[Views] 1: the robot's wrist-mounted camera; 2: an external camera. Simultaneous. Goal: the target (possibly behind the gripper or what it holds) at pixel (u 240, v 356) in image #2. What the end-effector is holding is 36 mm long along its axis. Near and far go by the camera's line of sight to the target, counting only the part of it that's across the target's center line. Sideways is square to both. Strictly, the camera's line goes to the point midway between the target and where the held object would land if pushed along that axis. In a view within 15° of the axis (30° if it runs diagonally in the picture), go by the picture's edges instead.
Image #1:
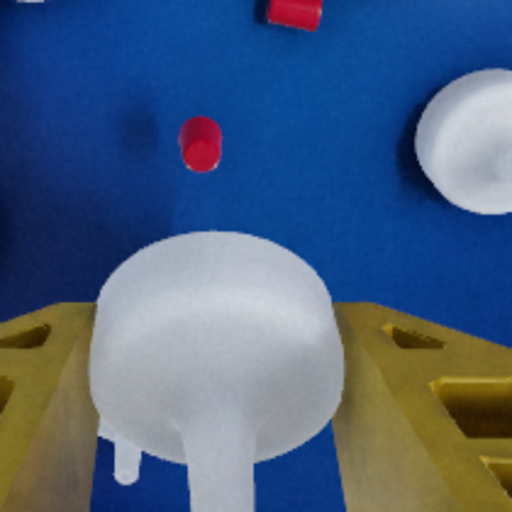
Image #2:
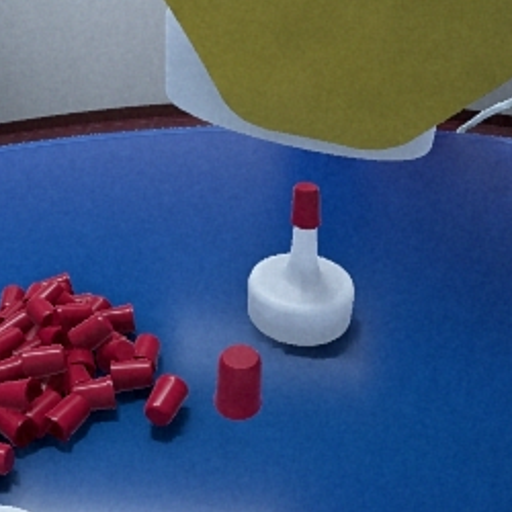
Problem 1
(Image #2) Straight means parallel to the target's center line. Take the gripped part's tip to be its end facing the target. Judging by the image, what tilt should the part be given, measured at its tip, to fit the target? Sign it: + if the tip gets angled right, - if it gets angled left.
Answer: 9°
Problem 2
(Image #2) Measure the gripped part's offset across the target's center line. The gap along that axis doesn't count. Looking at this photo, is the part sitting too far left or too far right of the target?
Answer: It's sitting too far right.
